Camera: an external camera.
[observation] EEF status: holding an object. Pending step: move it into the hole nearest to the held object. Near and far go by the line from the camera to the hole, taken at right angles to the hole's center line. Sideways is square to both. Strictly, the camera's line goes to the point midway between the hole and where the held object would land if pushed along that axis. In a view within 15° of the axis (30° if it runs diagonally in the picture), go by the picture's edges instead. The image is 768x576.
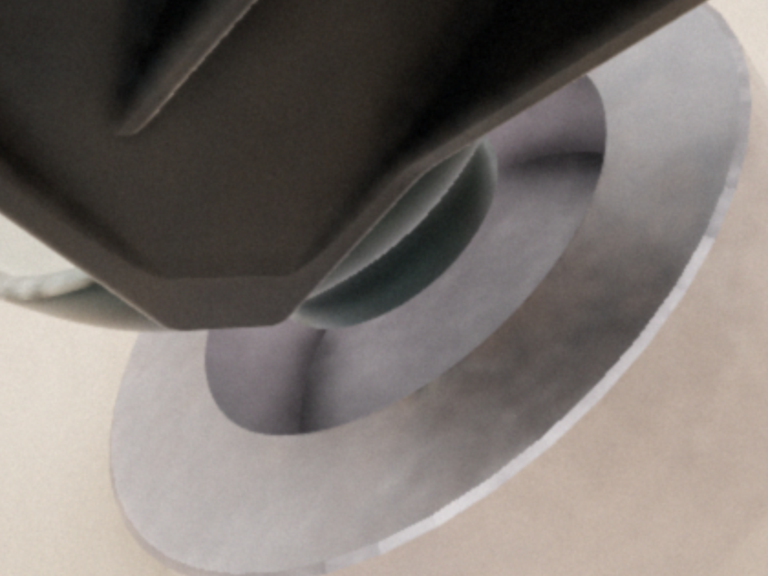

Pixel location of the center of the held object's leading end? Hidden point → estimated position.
(380, 217)

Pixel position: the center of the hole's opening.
(390, 224)

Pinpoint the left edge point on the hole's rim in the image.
(208, 390)

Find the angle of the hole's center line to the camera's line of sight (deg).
61°

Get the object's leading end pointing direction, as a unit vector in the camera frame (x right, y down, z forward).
[0.53, 0.67, 0.52]

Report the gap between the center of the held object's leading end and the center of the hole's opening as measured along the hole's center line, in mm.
4.8 mm

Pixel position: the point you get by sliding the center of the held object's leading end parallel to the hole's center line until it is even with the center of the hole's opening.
(402, 241)

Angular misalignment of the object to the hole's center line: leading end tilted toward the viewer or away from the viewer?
Away

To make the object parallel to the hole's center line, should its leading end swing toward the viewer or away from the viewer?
Toward

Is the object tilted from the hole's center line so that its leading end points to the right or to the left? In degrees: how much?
Left, 1°

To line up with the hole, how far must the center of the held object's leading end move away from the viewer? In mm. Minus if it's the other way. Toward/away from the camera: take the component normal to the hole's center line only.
+5.4

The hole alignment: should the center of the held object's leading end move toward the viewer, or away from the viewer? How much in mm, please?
Away, 5.4 mm

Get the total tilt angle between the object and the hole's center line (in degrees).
5°
